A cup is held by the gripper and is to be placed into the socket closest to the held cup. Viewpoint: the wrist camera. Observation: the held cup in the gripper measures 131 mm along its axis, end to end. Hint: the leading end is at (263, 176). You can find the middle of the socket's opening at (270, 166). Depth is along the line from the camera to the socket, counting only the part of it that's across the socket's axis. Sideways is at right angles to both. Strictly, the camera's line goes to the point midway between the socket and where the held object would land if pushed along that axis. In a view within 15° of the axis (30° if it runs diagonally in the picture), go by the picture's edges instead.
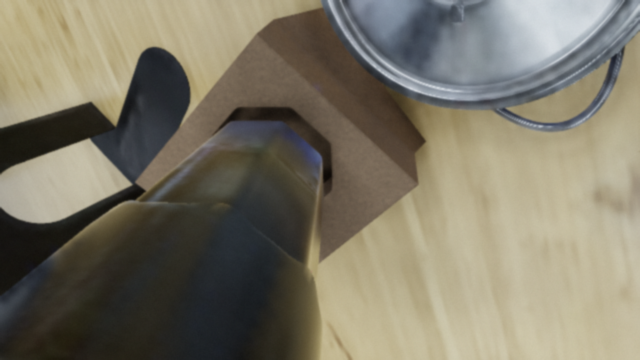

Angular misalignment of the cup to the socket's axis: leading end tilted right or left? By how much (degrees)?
Right, 1 degree

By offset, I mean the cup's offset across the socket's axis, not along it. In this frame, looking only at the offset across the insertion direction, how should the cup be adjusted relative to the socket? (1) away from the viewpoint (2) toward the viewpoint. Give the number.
1

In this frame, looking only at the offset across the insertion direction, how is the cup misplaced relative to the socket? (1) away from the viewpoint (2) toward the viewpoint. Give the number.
2

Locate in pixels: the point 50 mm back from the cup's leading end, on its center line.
(228, 245)

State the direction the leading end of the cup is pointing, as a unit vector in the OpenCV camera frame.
[0.13, -0.46, 0.88]

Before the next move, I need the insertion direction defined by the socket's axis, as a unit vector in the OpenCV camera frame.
[0.12, -0.48, 0.87]

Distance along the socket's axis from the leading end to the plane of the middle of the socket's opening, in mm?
18 mm

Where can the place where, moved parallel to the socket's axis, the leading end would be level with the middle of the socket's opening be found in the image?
(273, 157)

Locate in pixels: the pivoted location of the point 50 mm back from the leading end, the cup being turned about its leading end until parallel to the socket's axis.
(229, 248)
